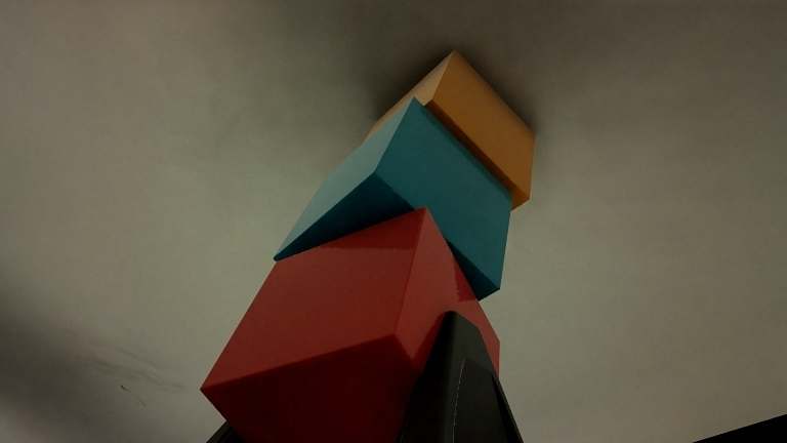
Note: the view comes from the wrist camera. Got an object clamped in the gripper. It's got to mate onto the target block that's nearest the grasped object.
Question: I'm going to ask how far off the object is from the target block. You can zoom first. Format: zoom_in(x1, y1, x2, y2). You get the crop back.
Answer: zoom_in(200, 3, 640, 443)
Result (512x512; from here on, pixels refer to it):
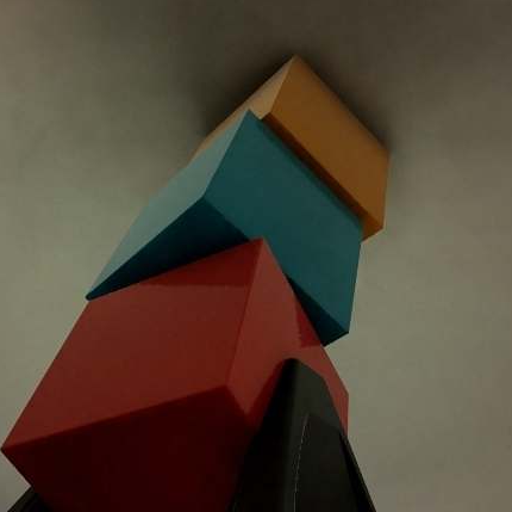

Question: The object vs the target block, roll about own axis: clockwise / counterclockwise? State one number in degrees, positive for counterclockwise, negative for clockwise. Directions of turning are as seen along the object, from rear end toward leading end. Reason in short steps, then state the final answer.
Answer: Across its leading end, its midline runs from (138, 372) to (309, 319)
Matched to the target block, that would run from (157, 392) to (290, 295)
So it's rolled about 18° clockwise
So: -18

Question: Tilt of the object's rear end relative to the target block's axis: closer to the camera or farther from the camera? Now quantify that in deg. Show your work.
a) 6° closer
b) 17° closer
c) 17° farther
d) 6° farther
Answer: If it were straight, the object would be seen about 46° from end-on
It's seen about 40° from end-on
Its rear end leans 46 - 40 = 6° closer to the camera, so its leading end points farther from the camera
So: a

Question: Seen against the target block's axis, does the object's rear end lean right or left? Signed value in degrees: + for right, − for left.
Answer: 2

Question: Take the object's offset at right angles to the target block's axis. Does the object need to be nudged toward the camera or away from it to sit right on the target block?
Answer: Toward it

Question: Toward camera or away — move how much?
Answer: 3.7 mm toward the camera.

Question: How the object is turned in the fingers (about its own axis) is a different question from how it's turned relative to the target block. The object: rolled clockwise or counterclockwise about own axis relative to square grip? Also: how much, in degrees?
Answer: Clockwise, 2°
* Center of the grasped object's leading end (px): (219, 347)
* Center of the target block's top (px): (210, 315)
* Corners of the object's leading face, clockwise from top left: (88, 300), (263, 235), (349, 393), (183, 436)
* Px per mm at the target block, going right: 4.9
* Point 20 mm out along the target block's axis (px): (182, 386)
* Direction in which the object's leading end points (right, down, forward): [0.17, -0.51, 0.84]
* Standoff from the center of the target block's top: 4.0 mm
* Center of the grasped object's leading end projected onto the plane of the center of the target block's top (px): (223, 334)
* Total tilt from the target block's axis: 6°
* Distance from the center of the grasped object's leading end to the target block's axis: 5.4 mm
